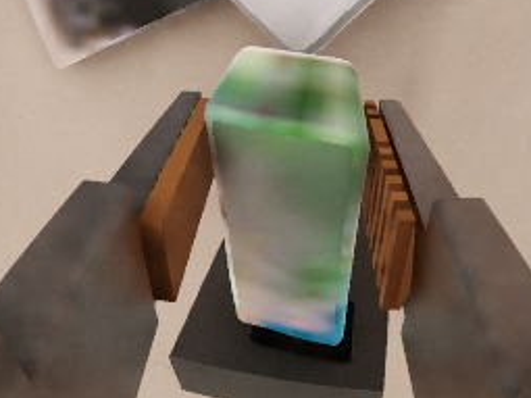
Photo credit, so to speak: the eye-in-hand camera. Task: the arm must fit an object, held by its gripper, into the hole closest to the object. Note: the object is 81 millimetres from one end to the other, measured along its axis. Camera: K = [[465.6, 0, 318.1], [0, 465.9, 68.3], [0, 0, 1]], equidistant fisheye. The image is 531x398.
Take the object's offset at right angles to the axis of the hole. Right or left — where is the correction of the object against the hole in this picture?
Right
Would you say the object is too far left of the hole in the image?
Yes
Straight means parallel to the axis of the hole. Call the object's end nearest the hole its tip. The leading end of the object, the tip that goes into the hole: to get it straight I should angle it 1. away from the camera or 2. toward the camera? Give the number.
2
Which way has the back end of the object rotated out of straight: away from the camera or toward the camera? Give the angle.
Toward the camera, 11°
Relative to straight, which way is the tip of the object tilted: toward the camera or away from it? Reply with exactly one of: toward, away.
away
